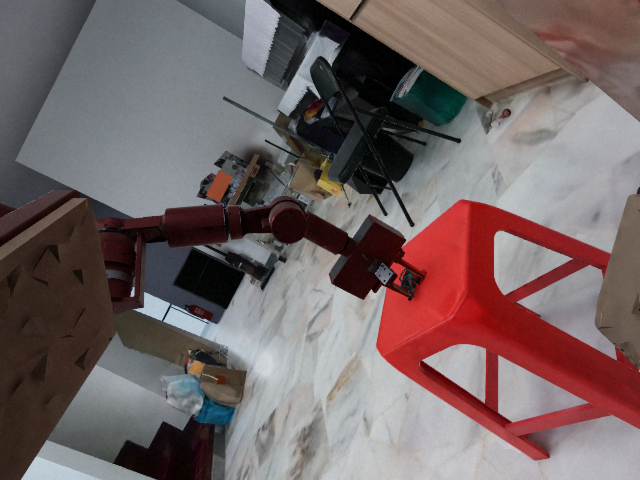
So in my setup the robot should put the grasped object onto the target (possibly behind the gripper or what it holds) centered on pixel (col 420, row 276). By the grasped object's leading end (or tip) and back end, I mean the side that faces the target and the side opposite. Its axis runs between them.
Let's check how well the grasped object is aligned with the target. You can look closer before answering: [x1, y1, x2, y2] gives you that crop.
[300, 110, 590, 400]
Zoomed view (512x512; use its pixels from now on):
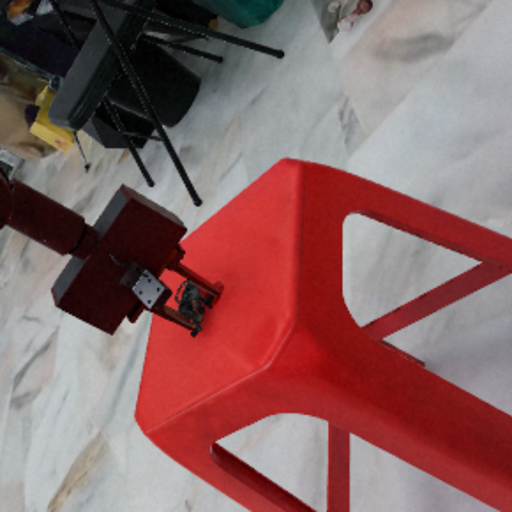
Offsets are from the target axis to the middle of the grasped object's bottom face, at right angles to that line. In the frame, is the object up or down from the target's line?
It's down from the line in the frame.
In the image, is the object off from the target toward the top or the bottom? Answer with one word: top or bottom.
bottom
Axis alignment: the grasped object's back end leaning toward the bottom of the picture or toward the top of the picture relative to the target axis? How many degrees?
2 degrees up
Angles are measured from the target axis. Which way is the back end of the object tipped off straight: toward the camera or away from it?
The back end is tipped toward the camera.
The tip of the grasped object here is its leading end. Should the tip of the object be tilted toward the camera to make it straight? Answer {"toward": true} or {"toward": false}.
{"toward": true}
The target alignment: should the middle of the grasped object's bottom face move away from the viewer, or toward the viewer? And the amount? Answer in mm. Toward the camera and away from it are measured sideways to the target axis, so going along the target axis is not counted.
Can't tell exactly from this view: probably between 27 mm toward and 8 mm toward. I'd look again from closer, or from another side.
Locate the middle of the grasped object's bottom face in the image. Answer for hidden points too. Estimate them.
(197, 303)
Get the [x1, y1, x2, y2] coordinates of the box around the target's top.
[128, 140, 302, 443]
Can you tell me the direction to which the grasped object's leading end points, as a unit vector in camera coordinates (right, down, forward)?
[0.84, 0.47, 0.27]
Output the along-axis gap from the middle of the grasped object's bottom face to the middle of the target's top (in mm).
6
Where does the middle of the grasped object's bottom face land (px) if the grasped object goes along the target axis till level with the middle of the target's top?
(201, 305)
